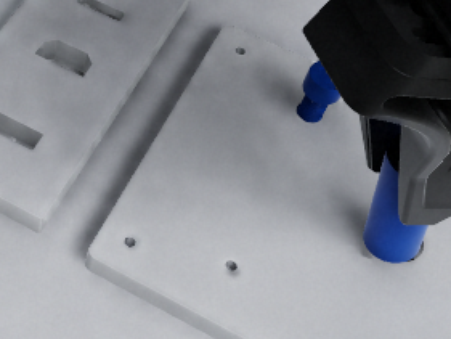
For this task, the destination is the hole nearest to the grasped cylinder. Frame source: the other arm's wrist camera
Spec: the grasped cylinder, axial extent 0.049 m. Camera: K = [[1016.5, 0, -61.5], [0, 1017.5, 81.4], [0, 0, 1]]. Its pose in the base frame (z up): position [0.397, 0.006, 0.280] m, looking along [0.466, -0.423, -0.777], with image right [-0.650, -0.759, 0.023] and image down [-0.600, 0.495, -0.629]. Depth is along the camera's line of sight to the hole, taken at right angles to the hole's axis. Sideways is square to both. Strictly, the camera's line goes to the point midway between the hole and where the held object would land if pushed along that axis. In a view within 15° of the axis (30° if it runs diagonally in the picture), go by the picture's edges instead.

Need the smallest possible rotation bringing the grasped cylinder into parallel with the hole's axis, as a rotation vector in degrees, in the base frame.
[12, -6, 0]
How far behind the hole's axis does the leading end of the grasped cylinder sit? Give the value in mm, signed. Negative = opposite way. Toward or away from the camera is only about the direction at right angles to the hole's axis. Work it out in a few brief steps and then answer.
Leading end at (391, 239), hole at (394, 236)
Gap along the axis ≈ 4.6 mm
Pushed straight in, it lands at (385, 247)
Its miss has a component of 13.7 px toward the viewer
Scale that way ≈ 2.62 px/mm
Offset = 13.7 / 2.62 = 5.2 mm
So: -5.2
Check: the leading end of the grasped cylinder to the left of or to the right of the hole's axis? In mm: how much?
0.3 mm left
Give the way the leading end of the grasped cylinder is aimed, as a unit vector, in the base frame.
[-0.11, -0.20, -0.97]
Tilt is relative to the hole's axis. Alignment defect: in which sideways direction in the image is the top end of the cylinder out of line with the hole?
Left
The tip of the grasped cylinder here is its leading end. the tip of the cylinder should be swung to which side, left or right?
left
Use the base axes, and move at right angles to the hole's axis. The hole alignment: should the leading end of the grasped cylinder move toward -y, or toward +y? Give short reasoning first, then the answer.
Move to the right ≈ 0.3 mm, along [-0.99, -0.12, 0.00]
Move away from the viewer ≈ 5.2 mm, along [0.12, -0.99, 0.00]
y: 0.3 × -0.12 + 5.2 × -0.99 = -5.2 mm
So: -y
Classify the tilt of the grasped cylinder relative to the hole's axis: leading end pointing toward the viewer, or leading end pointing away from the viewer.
away
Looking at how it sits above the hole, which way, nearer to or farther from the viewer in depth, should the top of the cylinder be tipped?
Away from the viewer
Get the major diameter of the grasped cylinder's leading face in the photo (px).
59
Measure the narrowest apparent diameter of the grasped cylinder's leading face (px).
46
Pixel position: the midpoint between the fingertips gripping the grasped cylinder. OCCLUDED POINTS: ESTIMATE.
(400, 196)
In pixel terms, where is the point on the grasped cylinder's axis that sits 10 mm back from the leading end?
(396, 223)
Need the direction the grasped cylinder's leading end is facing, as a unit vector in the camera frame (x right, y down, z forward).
[0.20, 0.58, 0.79]
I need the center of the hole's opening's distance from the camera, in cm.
34.1 cm
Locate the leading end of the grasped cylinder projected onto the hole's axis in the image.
(400, 228)
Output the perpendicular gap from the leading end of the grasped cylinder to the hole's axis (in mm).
5.2
